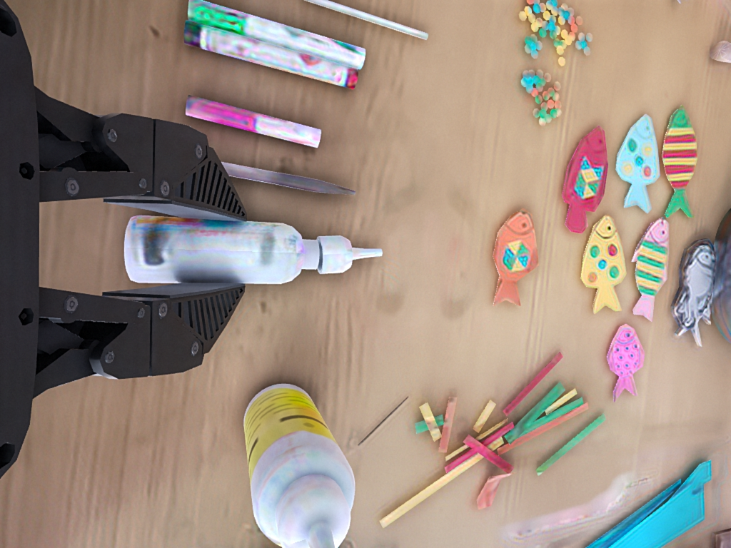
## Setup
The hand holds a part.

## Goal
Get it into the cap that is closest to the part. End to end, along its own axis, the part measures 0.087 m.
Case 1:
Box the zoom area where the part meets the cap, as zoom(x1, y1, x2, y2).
zoom(220, 200, 360, 340)
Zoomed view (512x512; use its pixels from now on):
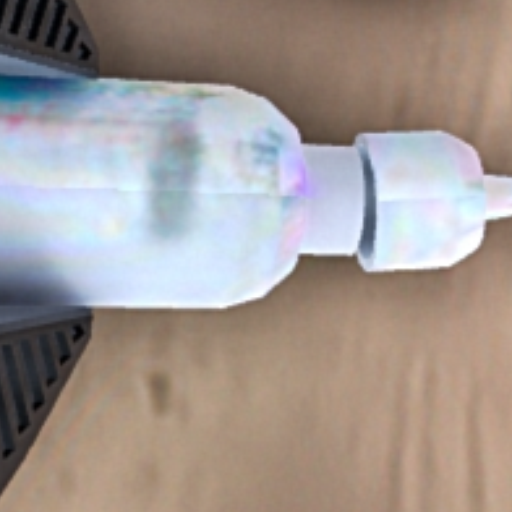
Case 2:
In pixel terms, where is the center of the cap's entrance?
[363, 202]
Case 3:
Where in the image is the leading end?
[351, 200]
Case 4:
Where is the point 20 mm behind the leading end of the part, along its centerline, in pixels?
[211, 196]
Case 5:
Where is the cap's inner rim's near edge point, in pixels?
[376, 201]
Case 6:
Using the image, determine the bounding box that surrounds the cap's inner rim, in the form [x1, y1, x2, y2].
[351, 144, 376, 260]
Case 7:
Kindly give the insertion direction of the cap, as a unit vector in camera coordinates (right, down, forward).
[0.95, -0.06, 0.32]
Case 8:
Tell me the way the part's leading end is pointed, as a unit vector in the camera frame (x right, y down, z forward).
[0.94, 0.01, 0.34]
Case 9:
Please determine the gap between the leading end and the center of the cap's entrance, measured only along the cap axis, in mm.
1.7
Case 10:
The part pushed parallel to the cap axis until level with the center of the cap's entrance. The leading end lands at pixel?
[363, 200]
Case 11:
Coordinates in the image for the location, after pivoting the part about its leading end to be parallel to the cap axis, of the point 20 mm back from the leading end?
[210, 206]
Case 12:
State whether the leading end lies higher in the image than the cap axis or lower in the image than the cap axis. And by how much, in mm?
0.3 mm higher
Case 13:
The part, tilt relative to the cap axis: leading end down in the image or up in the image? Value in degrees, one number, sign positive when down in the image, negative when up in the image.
4.1
